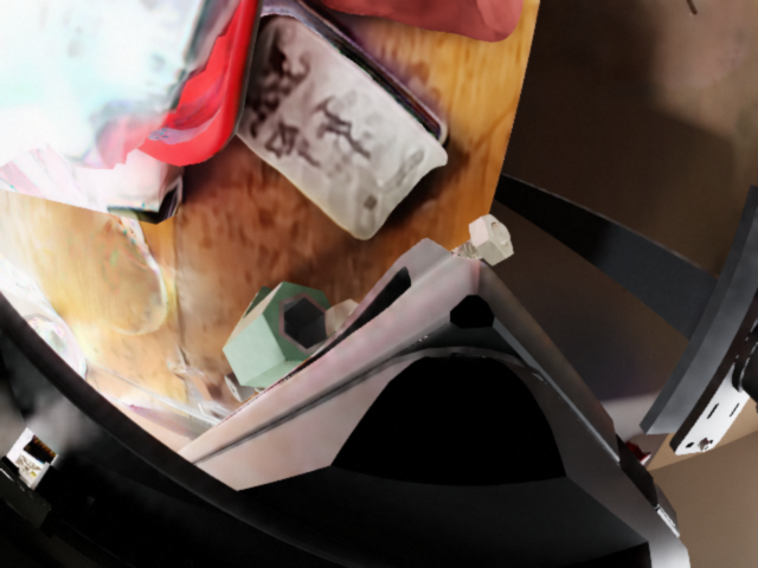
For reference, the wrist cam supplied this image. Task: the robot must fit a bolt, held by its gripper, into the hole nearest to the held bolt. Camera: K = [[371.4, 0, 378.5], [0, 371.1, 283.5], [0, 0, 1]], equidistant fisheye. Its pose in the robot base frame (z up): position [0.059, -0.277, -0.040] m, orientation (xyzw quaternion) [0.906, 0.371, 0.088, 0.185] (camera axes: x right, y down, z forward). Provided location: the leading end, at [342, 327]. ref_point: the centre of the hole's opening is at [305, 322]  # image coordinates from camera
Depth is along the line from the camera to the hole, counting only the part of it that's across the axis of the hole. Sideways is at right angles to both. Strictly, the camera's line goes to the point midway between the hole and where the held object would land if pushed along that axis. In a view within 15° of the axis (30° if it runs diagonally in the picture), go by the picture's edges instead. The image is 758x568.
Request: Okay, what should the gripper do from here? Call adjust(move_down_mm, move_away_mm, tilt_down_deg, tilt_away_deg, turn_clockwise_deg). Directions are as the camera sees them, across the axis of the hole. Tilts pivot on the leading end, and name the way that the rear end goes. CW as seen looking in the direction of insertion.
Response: adjust(-8.1, -11.0, 0, 0, 0)
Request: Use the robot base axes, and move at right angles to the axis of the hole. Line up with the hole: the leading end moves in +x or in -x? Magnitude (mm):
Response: -x, 11.8 mm
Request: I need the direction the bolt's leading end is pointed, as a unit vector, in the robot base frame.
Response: [0.00, -0.90, -0.44]
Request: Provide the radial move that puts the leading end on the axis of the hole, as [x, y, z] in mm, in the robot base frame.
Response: [-11.8, -2.9, 6.1]
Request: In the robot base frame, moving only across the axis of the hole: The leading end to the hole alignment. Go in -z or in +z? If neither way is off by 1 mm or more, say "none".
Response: +z
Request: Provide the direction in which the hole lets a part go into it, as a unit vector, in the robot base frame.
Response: [0.00, -0.90, -0.43]
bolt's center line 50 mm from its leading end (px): [456, 260]
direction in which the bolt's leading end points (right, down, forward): [-0.64, 0.42, 0.64]
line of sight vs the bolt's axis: 42°
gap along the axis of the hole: 2.0 mm
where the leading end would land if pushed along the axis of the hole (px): [339, 329]
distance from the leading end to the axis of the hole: 13.6 mm
